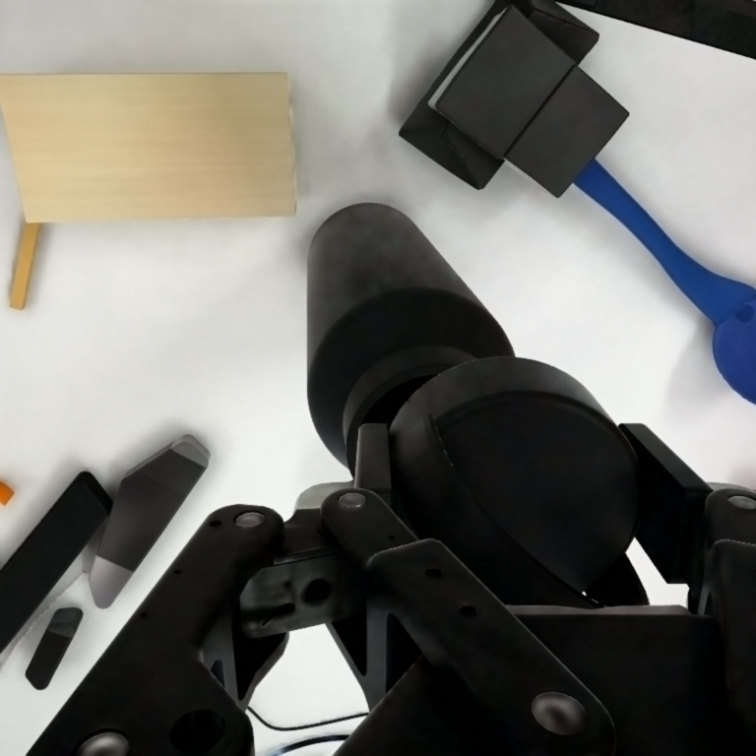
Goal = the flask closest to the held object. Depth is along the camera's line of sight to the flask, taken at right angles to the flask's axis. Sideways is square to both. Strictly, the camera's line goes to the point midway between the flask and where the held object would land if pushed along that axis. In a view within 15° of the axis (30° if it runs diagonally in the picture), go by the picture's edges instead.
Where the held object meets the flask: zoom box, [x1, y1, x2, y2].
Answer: [240, 190, 690, 640]
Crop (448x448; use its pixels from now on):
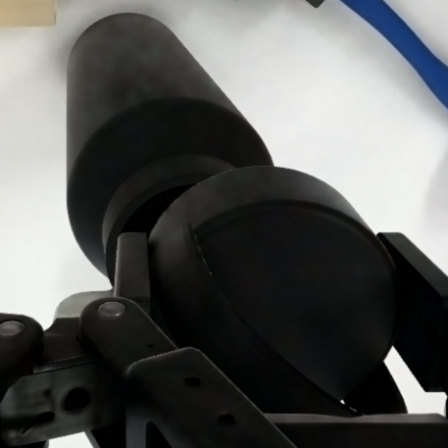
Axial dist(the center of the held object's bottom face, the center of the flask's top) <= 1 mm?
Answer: No
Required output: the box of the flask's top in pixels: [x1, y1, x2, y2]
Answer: [105, 174, 279, 330]
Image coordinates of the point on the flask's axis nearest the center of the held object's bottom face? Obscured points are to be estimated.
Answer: (207, 296)
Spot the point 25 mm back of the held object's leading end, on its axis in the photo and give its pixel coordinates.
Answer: (275, 327)
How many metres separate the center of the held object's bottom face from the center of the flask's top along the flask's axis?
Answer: 0.0220 m
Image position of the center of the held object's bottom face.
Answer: (254, 272)
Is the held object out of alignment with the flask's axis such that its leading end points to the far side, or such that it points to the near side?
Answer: Far side
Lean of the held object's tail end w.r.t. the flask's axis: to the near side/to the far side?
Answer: Near side
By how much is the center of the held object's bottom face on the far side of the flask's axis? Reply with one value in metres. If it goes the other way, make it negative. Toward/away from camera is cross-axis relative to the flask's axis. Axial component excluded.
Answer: -0.0013
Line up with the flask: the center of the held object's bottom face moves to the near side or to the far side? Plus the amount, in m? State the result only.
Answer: 0.0013 m to the far side
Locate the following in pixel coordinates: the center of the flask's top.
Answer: (193, 255)
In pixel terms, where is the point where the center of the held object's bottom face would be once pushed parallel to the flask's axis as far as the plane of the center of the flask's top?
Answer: (235, 234)
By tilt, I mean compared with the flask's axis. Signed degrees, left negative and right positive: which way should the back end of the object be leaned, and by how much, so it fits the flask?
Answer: +4°
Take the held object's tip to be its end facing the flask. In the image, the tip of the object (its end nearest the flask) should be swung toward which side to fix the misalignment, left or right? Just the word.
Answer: left
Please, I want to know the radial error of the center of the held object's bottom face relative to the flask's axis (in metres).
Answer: 0.0139
